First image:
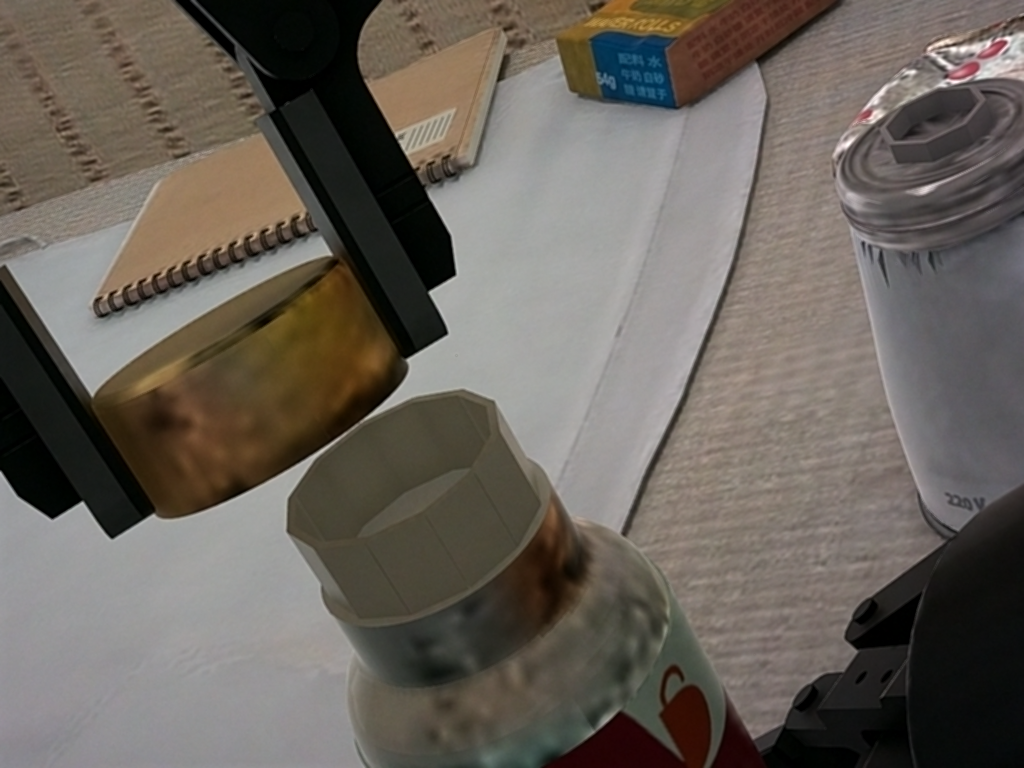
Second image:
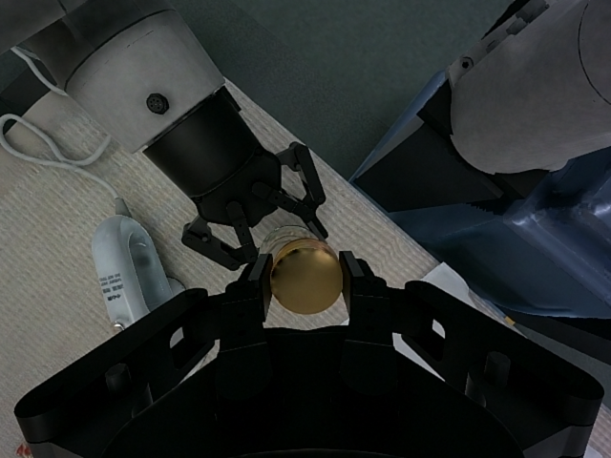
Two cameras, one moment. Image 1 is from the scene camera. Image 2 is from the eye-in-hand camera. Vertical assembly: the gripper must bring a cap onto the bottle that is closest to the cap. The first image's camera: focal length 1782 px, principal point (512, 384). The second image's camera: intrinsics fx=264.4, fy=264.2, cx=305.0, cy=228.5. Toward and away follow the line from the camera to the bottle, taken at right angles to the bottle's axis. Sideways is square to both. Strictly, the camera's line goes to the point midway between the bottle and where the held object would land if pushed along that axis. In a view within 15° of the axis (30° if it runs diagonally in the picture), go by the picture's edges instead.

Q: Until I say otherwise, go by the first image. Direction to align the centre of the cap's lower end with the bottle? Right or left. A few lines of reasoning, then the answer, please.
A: Leading end at (283, 439), bottle at (391, 465)
Gap along the axis ≈ 12.4 mm
Pushed straight on, it lands at (326, 505)
Its miss has a component of 76.2 px left
Scale that way ≈ 7.05 px/mm
Offset = 76.2 / 7.05 = 10.8 mm
Answer: Right
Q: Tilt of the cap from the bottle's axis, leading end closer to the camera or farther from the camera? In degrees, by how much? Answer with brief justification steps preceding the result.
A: If it were straight, the cap would be seen about 65° from end-on
It's seen about 79° from end-on
Its back end leans 79 - 65 = 14° farther from the camera, so its leading end points closer to the camera
Answer: Closer, 14 degrees
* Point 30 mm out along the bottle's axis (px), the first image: (287, 298)
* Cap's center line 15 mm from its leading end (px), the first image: (227, 347)
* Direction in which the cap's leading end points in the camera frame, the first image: [0.48, 0.85, 0.22]
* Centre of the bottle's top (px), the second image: (289, 266)
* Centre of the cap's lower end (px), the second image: (306, 269)
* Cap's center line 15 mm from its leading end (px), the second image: (306, 280)
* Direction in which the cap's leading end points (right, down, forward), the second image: [0.00, -0.26, 0.97]
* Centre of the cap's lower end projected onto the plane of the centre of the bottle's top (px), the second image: (306, 266)
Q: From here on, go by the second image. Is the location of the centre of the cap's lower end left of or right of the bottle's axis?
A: Right
